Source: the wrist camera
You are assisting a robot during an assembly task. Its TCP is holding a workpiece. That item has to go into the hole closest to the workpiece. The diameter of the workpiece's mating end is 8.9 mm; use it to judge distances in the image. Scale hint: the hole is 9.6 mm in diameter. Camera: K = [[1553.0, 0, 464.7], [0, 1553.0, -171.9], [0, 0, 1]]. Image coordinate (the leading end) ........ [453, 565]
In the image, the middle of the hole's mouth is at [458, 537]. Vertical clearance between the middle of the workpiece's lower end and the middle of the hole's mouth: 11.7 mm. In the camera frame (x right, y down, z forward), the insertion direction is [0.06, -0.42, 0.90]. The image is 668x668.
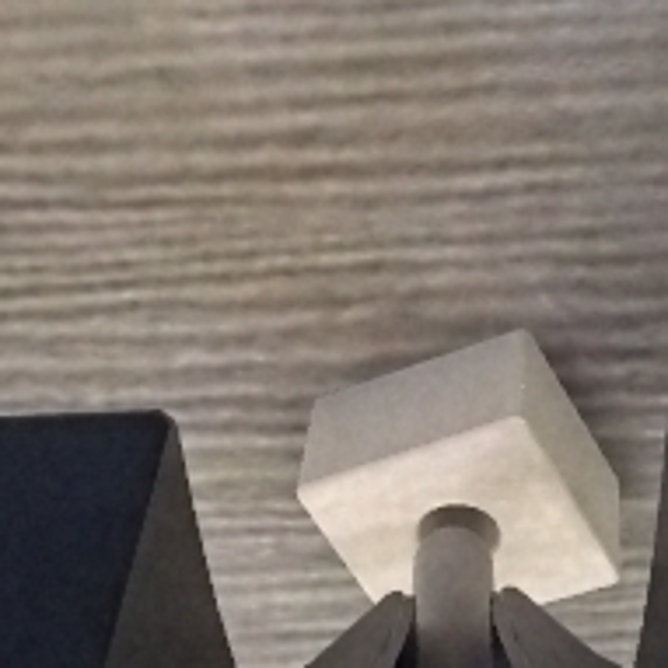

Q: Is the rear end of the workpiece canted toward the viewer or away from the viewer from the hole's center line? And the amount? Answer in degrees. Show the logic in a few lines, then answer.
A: If it were straight, the workpiece would be seen about 50° from end-on
It's seen about 23° from end-on
Its rear end leans 50 - 23 = 27° toward the viewer, so its leading end points away from the viewer
So: 27° toward
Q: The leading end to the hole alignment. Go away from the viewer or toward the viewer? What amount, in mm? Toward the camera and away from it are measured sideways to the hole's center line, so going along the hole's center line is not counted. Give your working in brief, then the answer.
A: Leading end at [453, 565], hole at [458, 537]
Gap along the axis ≈ 11.7 mm
Pushed straight in, it lands at [460, 480]
Its miss has a component of 56.9 px toward the viewer
Scale that way ≈ 6.1 px/mm
Offset = 56.9 / 6.1 = 9.3 mm
So: 9.3 mm away
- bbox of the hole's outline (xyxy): [417, 508, 499, 565]
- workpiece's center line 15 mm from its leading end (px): [453, 629]
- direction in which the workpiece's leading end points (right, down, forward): [-0.01, 0.04, 1.00]
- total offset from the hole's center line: 9.3 mm
